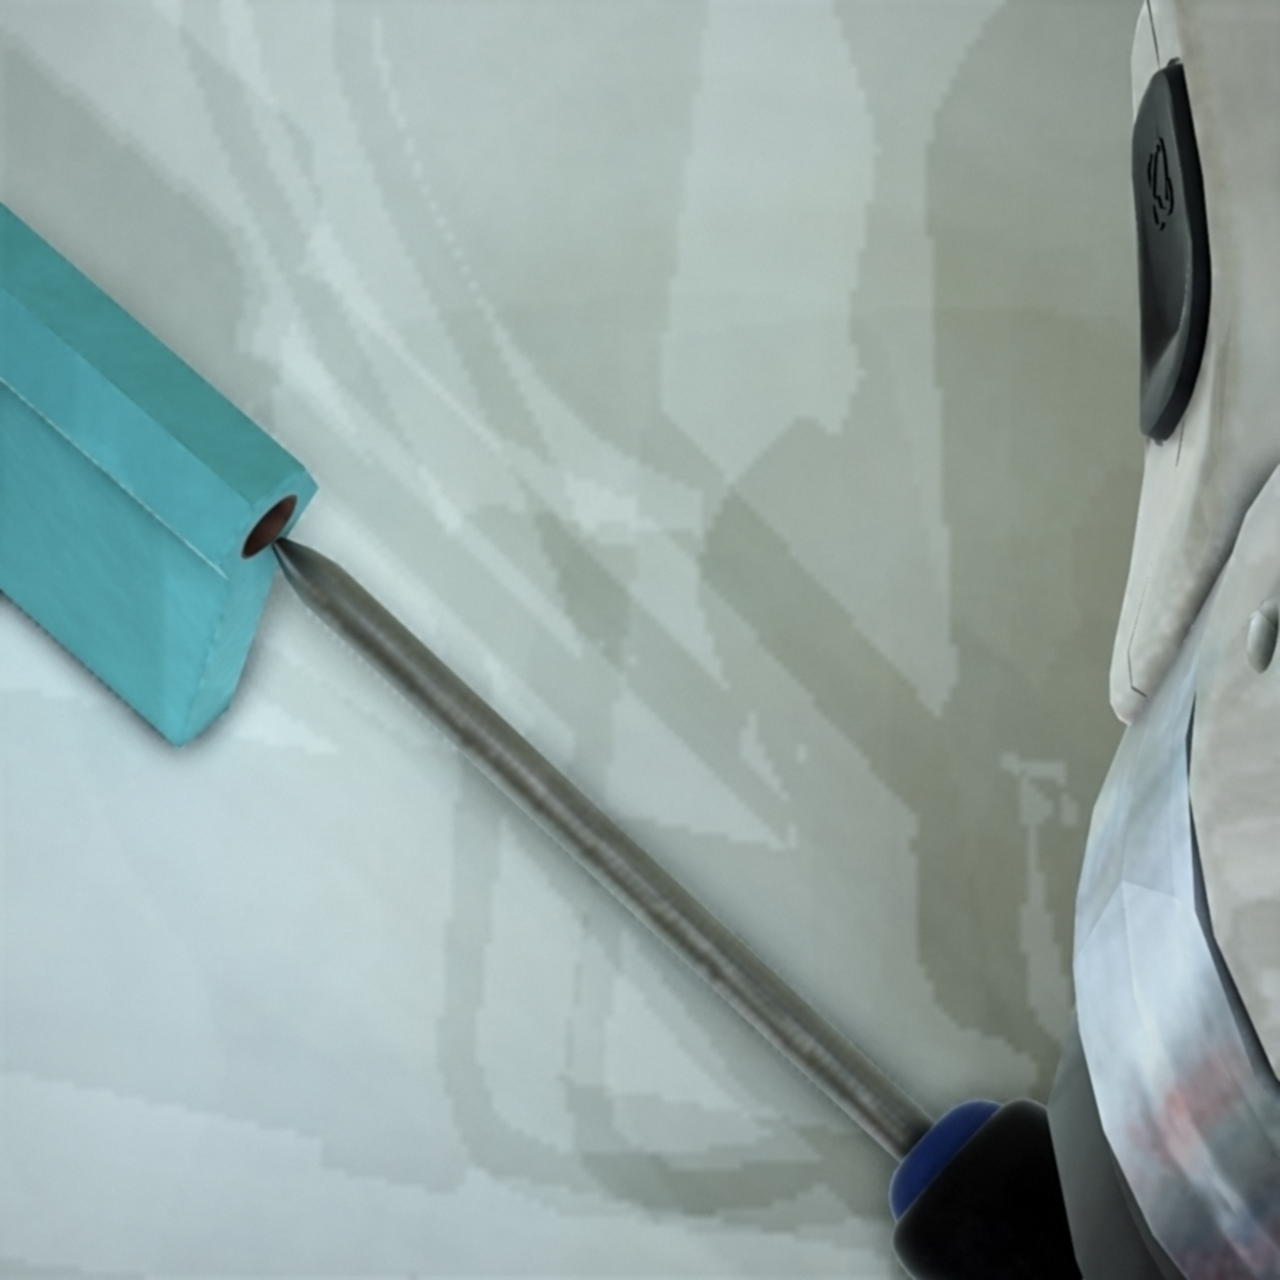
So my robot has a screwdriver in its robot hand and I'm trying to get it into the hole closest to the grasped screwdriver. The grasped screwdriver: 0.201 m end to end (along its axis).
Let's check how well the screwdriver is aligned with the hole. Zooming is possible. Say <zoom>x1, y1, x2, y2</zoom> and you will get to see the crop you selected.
<zoom>200, 440, 400, 640</zoom>
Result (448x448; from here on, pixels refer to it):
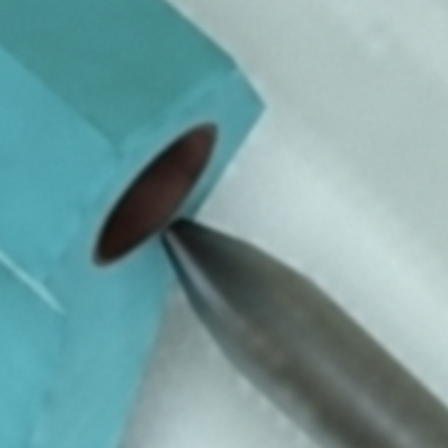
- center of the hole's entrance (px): [155, 194]
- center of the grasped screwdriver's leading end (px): [169, 227]
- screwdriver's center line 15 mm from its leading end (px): [378, 419]
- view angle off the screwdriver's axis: 78°
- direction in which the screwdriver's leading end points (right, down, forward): [-0.73, -0.66, 0.15]
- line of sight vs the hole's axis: 74°
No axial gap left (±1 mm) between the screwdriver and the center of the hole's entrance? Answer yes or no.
yes
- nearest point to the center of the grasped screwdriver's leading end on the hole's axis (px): [159, 198]
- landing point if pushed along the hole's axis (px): [165, 223]
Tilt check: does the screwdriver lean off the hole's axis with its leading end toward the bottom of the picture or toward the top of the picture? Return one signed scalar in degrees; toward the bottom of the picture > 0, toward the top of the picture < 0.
-1
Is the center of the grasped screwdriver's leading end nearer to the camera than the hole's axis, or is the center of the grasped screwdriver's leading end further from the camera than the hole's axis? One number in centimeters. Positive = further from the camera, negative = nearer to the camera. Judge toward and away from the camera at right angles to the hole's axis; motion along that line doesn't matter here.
0.5
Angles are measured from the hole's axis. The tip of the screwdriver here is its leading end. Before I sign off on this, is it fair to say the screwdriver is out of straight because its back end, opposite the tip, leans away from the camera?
Yes
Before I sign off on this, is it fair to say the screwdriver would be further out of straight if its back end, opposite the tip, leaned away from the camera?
Yes
